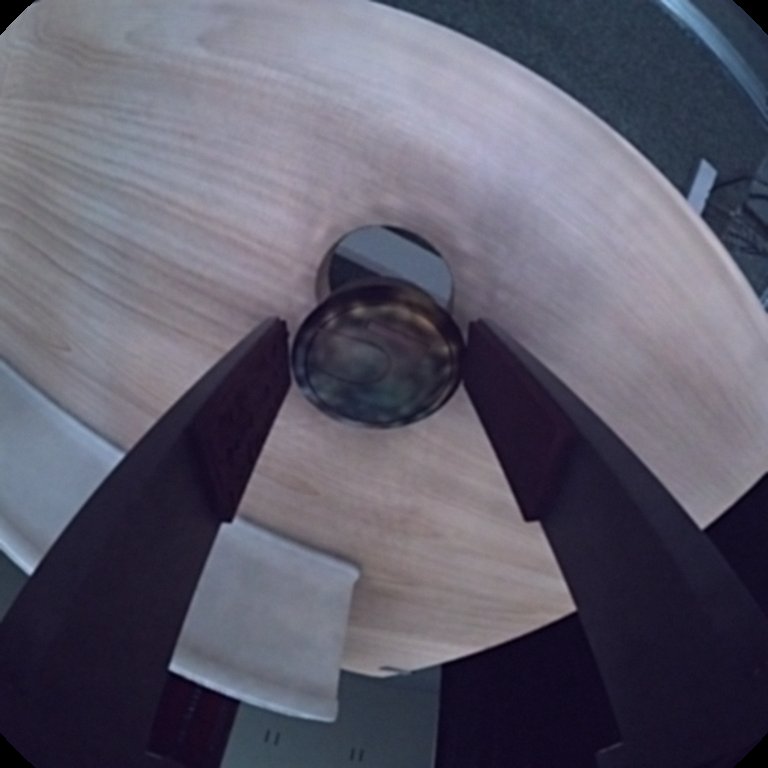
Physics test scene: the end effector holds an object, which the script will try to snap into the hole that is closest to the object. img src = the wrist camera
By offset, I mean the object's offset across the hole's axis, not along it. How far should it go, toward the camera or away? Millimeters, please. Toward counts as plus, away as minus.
+10.4 mm

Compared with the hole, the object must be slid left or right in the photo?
Left

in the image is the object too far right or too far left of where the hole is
too far right

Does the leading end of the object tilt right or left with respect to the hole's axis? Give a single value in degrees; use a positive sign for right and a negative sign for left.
-11

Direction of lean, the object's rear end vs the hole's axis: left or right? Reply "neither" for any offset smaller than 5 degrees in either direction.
right

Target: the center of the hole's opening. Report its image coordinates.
(382, 295)

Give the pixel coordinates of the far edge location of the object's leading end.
(359, 389)

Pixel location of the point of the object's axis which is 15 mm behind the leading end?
(380, 369)

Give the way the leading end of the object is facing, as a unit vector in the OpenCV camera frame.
[-0.02, -0.63, 0.77]

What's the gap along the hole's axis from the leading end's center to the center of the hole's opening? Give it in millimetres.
9.3 mm

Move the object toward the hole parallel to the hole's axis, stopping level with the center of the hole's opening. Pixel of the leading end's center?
(383, 327)

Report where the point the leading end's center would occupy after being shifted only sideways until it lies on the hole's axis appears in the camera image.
(378, 305)
